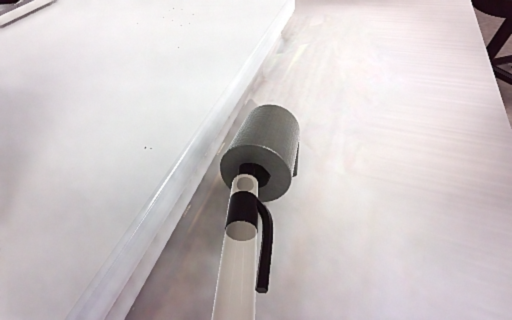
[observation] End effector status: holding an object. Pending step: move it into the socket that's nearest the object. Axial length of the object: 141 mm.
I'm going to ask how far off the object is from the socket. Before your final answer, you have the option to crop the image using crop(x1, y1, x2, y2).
crop(190, 110, 320, 240)
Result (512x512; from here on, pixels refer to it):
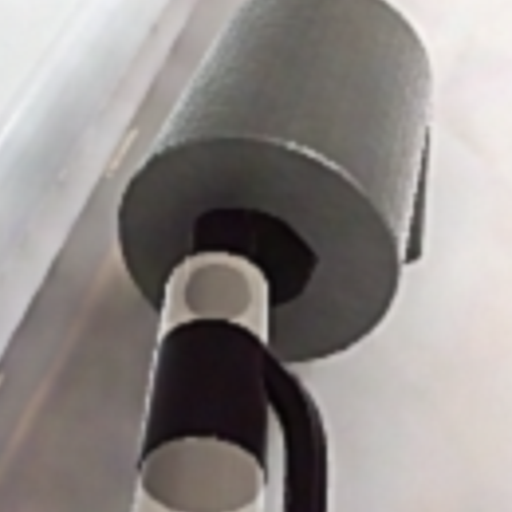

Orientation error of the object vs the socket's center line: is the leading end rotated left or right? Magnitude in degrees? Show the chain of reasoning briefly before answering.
Leading end at (223, 231)
30 mm back along its center line: (203, 442)
If it were straight, that would be at (135, 433)
The difference has a component of 66.0 px right
At about 11.25 px/mm, that's 66.0 / 11.25 = 5.9 mm
Its tail end leans asin(5.9 / 30) = 11° that way, so its leading end points left
So: 11° left

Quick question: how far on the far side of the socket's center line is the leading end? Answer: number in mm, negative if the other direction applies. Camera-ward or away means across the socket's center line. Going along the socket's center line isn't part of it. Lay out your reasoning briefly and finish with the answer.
Leading end at (223, 231), socket at (254, 259)
Gap along the axis ≈ 1.3 mm
Pushed straight in, it lands at (226, 224)
Its miss has a component of 21.8 px toward the camera
Scale that way ≈ 6.51 px/mm
Offset = 21.8 / 6.51 = 3.3 mm
So: -3.3

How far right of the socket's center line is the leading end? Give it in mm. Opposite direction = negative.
-4.5
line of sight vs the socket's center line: 42°
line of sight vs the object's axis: 39°
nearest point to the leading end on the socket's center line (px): (251, 266)
